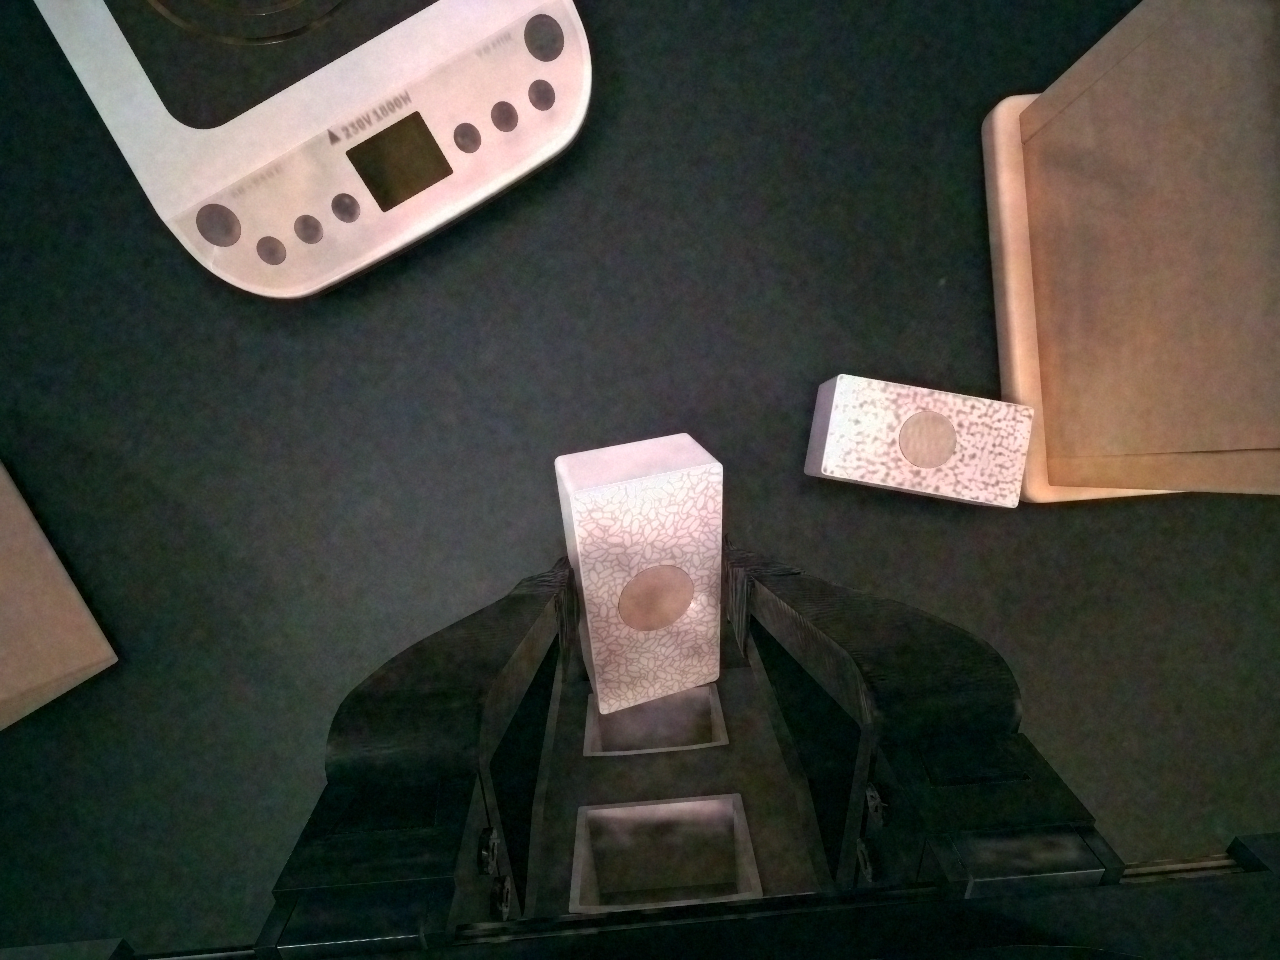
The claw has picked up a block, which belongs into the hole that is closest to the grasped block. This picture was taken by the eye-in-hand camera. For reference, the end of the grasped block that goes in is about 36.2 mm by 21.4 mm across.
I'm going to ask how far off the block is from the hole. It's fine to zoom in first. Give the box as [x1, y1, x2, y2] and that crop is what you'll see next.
[540, 410, 990, 860]
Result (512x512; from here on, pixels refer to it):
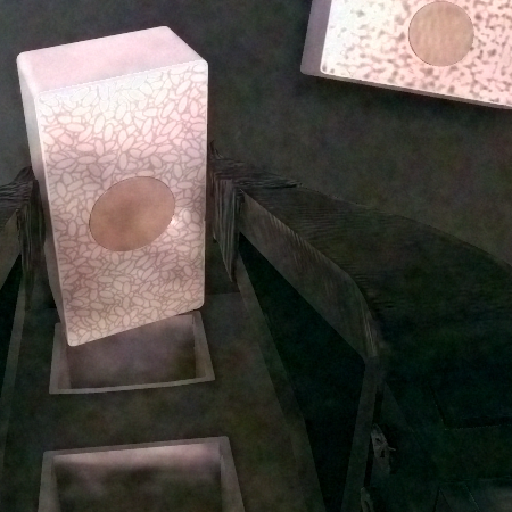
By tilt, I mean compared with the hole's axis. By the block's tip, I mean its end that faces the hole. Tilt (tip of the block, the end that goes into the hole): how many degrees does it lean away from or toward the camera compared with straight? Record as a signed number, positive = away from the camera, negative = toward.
7°
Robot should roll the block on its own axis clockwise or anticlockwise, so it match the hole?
clockwise
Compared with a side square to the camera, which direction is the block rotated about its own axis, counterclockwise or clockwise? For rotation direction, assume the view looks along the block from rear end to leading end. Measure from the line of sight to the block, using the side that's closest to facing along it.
Counterclockwise
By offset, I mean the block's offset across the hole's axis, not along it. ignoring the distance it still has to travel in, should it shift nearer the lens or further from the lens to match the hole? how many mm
nearer the lens, 1.0 mm
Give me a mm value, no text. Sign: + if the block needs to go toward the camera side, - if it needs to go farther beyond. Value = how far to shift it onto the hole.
1.0
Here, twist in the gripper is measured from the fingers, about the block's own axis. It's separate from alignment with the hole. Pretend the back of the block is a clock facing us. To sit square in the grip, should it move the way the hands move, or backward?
It should move the way the hands move, 15°.
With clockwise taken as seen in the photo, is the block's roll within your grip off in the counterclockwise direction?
Yes
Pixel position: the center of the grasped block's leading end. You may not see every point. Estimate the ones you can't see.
(125, 297)
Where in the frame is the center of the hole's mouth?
(129, 350)
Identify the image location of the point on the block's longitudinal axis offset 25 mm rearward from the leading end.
(119, 223)
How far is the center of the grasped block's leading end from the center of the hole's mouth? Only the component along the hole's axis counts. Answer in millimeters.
16.8 mm
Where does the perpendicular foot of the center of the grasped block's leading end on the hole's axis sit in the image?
(124, 300)
